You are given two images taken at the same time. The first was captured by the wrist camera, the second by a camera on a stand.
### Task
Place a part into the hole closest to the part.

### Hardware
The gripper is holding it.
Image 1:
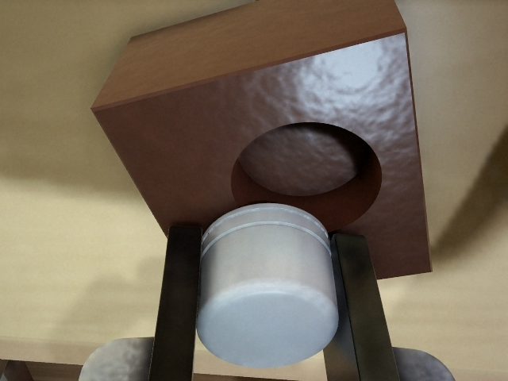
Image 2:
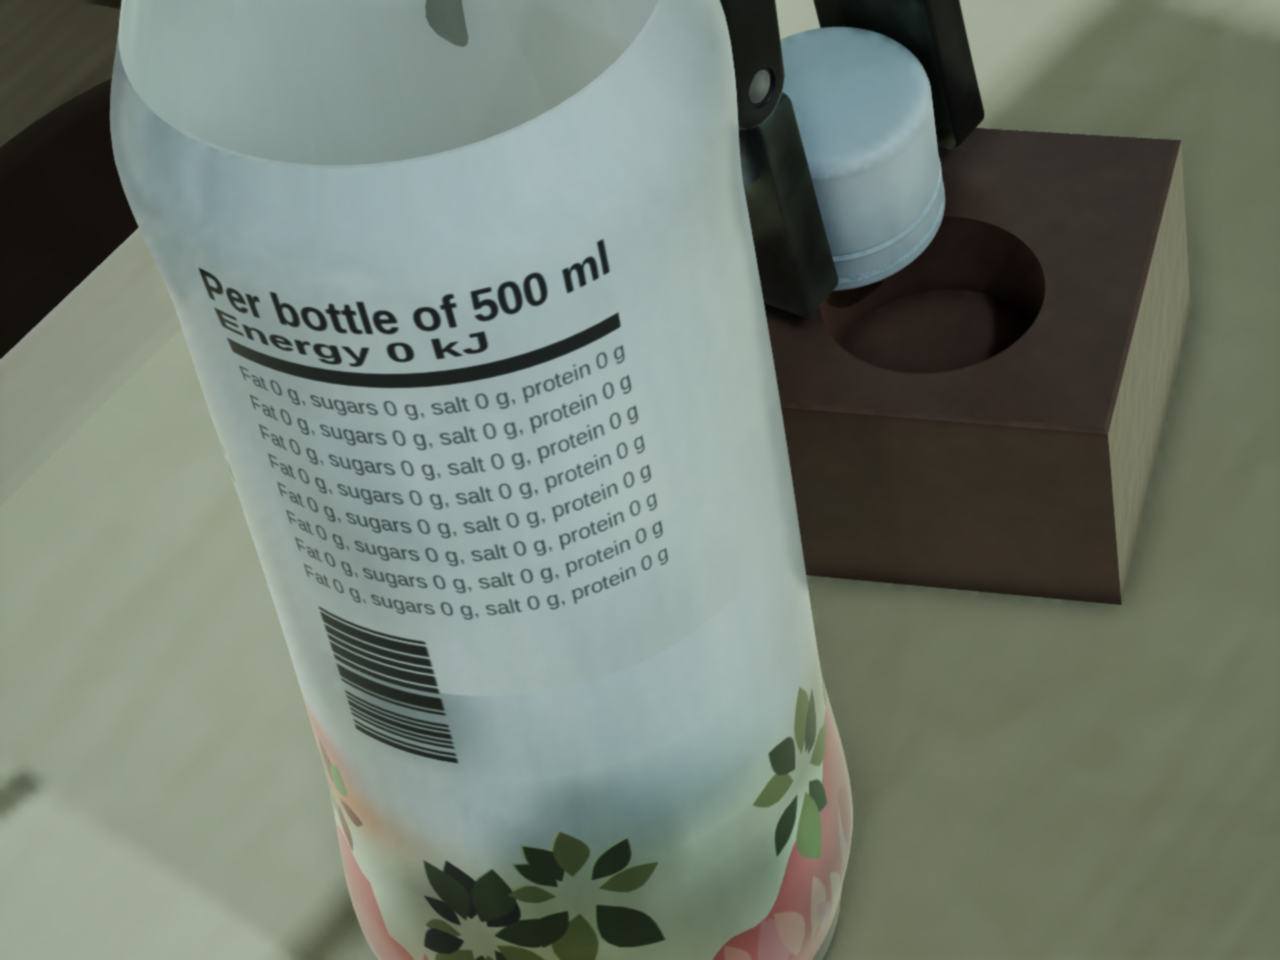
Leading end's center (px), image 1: (264, 250)
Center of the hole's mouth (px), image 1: (305, 184)
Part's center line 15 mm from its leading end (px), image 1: (267, 300)
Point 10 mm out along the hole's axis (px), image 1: (306, 216)
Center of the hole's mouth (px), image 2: (931, 293)
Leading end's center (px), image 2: (838, 212)
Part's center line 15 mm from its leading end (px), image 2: (826, 139)
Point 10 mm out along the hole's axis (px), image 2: (925, 240)
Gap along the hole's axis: 1 mm
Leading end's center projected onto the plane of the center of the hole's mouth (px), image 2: (839, 220)
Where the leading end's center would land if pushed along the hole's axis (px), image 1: (264, 246)
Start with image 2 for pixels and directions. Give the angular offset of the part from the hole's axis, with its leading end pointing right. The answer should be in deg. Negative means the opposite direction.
1.1
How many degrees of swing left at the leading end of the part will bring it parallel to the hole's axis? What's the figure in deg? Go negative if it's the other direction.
1.1
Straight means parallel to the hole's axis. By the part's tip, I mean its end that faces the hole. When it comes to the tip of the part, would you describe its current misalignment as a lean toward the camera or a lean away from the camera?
Away
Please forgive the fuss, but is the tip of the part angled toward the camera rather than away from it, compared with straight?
No
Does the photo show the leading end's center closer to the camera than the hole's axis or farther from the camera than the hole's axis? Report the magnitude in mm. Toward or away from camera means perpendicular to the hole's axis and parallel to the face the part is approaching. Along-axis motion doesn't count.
18 mm farther
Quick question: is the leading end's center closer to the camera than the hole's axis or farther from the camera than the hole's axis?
Farther
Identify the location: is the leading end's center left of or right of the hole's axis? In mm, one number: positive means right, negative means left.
-12
